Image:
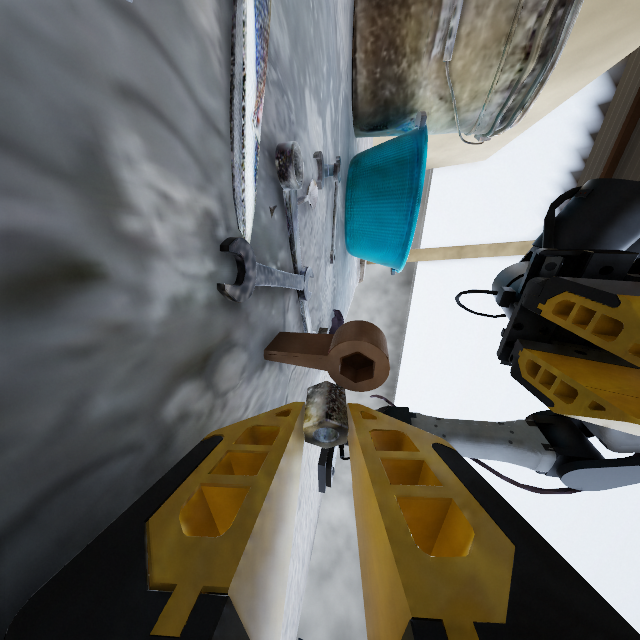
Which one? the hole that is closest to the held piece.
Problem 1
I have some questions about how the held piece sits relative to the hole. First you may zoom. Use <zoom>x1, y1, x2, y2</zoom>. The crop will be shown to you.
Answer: <zoom>250, 320, 390, 460</zoom>
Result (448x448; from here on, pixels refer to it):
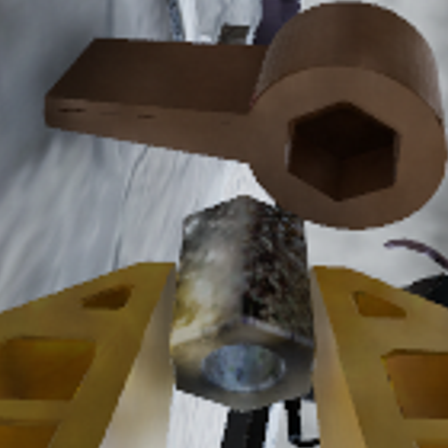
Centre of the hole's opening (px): (341, 153)
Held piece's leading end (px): (243, 241)
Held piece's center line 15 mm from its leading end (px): (243, 340)
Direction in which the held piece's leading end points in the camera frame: [0.03, -0.51, 0.86]
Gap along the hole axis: 18.7 mm
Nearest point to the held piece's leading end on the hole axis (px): (333, 236)
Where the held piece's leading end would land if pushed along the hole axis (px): (264, 160)
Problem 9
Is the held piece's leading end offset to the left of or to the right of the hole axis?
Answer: Left
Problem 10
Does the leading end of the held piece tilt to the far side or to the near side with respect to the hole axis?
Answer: Near side
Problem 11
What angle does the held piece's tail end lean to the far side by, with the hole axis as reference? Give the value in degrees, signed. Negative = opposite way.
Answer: 5
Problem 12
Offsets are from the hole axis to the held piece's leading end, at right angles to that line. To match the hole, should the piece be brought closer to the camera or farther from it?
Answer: Closer
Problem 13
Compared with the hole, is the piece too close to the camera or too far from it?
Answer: Too far
